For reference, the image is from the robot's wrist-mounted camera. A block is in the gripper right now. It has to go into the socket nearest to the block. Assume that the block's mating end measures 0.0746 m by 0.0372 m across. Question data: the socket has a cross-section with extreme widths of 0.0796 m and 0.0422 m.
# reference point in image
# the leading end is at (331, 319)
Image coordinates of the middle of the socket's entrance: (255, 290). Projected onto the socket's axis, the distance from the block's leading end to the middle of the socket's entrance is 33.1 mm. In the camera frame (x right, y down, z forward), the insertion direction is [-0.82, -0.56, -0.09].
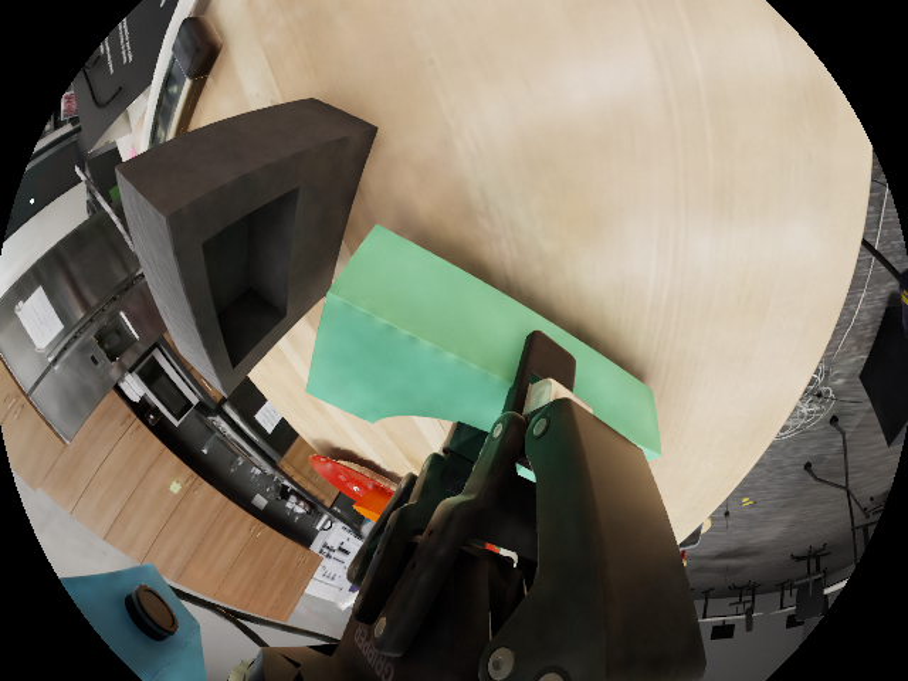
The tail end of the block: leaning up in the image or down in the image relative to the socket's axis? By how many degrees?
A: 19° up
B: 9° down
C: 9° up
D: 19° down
C

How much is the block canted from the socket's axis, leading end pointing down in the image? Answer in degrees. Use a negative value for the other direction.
+9

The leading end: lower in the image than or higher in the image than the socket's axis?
Higher

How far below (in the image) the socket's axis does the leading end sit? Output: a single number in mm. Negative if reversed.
-9.0

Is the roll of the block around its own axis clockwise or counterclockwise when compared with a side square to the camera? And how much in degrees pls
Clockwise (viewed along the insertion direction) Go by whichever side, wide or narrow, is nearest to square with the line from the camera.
34° clockwise

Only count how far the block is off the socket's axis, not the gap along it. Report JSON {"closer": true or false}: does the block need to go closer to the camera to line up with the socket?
{"closer": true}

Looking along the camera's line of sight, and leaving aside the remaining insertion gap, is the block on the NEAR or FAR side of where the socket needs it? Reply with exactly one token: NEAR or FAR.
FAR

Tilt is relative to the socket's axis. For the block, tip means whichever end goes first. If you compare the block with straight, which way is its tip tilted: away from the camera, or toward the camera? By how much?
Toward the camera, 8 degrees

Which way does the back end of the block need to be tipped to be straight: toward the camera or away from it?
The back end needs to be tipped toward the camera.

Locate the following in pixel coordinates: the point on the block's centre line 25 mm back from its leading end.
(387, 347)

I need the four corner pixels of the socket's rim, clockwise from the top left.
(201, 243), (299, 186), (286, 315), (233, 370)

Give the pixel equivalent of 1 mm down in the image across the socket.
2.5

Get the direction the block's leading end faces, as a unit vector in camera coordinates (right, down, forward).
[-0.86, -0.44, -0.26]

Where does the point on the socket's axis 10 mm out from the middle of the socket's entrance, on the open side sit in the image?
(272, 303)

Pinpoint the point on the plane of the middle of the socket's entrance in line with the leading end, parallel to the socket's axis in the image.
(272, 275)

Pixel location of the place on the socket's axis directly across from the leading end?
(316, 336)
